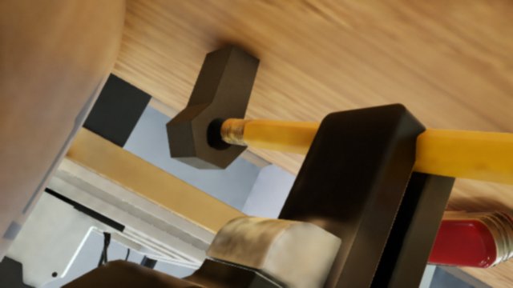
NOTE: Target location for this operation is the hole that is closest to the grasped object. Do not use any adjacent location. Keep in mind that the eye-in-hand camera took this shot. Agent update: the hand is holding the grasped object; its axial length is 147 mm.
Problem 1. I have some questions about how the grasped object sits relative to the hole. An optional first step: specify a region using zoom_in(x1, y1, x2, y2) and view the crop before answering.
zoom_in(160, 30, 360, 230)
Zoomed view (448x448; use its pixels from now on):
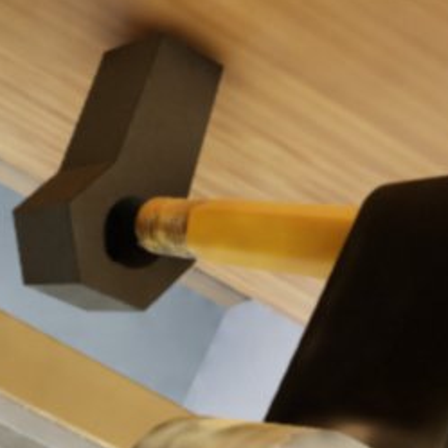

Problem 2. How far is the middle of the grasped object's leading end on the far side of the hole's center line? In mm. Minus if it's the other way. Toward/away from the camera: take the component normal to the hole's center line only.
-4.9

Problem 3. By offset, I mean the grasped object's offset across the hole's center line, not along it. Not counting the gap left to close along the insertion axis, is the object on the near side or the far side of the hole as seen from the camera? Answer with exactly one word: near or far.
near

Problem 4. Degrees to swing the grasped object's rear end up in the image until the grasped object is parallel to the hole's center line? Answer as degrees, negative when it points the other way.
+5

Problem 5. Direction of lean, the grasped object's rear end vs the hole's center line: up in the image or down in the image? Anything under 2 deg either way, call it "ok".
down

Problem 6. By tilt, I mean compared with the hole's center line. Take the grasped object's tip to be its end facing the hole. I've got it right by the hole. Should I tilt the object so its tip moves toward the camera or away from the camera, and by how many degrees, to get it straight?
Tip toward the camera, 4°

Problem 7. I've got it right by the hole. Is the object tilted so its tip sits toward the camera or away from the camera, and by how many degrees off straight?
Tip away from the camera, 4°

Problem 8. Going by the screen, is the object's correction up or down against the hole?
The correction is down on the screen.

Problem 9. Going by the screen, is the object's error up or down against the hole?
The error is up on the screen.

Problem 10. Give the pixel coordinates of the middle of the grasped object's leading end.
[159, 226]

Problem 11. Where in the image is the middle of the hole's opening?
[134, 233]

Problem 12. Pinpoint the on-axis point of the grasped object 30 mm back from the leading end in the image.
[289, 239]

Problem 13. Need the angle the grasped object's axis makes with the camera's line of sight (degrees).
28 deg

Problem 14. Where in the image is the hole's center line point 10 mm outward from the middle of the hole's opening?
[172, 230]

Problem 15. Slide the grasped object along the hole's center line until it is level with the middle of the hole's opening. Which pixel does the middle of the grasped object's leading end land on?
[103, 231]

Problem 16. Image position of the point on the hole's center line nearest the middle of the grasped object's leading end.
[191, 228]
